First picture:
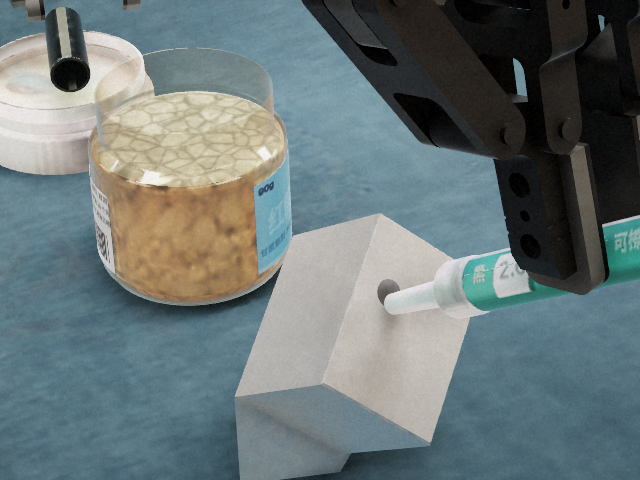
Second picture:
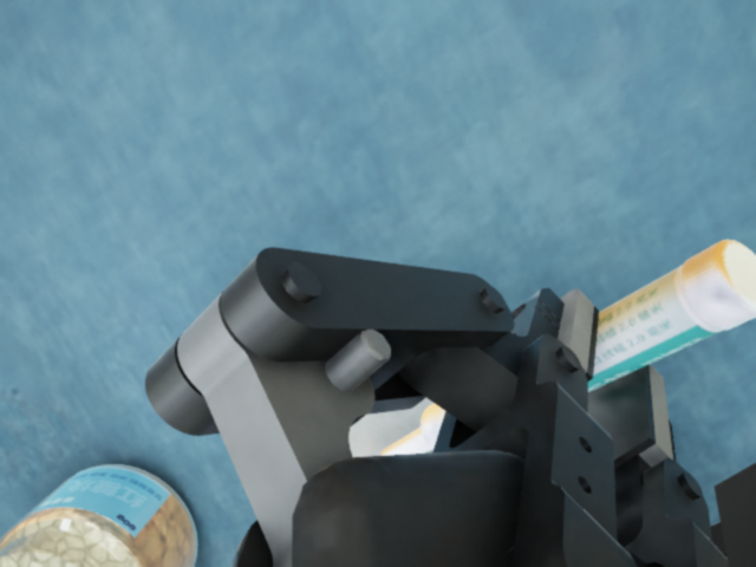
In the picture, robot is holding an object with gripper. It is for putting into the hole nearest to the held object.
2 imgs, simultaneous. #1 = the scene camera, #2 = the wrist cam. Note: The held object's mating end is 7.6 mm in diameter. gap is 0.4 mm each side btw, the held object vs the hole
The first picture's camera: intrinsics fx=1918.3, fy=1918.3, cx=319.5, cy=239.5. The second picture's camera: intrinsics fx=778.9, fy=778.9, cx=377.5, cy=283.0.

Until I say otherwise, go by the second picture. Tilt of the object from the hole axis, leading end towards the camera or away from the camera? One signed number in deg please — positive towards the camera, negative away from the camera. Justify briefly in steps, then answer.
If it were straight, the object would be seen about 37° from end-on
It's seen about 36° from end-on
Its tail end leans 37 - 36 = 1° towards the camera, so its leading end points away from the camera
Answer: -1
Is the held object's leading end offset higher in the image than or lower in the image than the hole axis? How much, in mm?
Higher, 0.1 mm
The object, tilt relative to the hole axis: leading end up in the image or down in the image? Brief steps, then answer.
Leading end at (388, 457)
50 mm back along its center line: (486, 407)
If it were straight, that would be at (485, 402)
The difference has a component of 5.4 px down in the image
At about 3.8 px/mm, that's 5.4 / 3.8 = 1.4 mm
Its tail end leans asin(1.4 / 50) = 2° that way, so its leading end points up in the image
Answer: Up
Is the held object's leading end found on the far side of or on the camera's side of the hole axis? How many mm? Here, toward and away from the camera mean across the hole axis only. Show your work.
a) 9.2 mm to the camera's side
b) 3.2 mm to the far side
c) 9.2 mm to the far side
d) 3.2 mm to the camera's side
The second picture: leading end at (388, 457), hole at (380, 463)
The first picture: leading end at (392, 304), hole at (389, 293)
Let g be the gap along the axis, d the offset away from the second picture's camera, and s the offset downward in the second picture
s ≈ -0.1 mm
In the second picture it looks 3.0 mm out along the axis: 0.59 g + 0.81 d = 3.0
In the first picture it looks 3.2 mm across the axis (down is positive): 1.0 d - 0.09 s = 3.2
Solving: g = 0.7 mm, d = 3.2 mm
Answer: b
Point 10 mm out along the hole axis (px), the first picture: (410, 289)
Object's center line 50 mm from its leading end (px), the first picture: (502, 279)
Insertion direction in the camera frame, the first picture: [-0.57, 0.14, 0.81]
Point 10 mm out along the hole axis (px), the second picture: (397, 453)
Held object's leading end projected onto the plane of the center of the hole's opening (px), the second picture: (386, 458)
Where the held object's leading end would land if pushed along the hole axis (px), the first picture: (390, 304)
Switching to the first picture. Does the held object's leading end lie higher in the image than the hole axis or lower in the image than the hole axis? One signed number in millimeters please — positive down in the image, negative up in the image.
3.2
